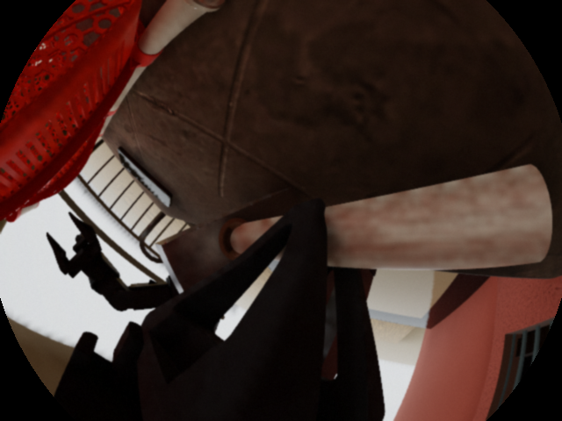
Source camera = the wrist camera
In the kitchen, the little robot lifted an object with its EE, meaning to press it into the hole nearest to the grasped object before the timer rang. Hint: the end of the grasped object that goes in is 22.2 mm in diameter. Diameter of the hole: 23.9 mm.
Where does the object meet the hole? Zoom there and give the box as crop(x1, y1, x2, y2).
crop(180, 190, 280, 290)
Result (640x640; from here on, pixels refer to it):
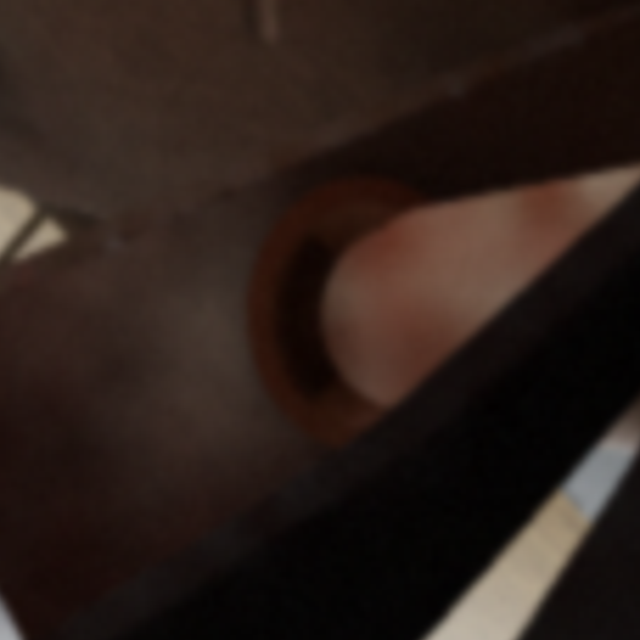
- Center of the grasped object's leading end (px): (399, 316)
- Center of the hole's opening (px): (372, 315)
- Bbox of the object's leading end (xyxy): [318, 227, 476, 405]
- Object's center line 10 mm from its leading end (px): (444, 315)
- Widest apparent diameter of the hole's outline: 222 px
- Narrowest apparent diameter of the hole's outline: 191 px
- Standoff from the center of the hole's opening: 3 mm
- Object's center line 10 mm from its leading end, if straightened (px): (451, 315)
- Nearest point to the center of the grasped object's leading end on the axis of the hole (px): (385, 315)
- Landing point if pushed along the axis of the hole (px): (386, 316)

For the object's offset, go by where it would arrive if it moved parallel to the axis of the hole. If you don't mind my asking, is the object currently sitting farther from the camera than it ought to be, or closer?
farther

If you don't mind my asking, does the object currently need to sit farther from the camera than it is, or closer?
closer
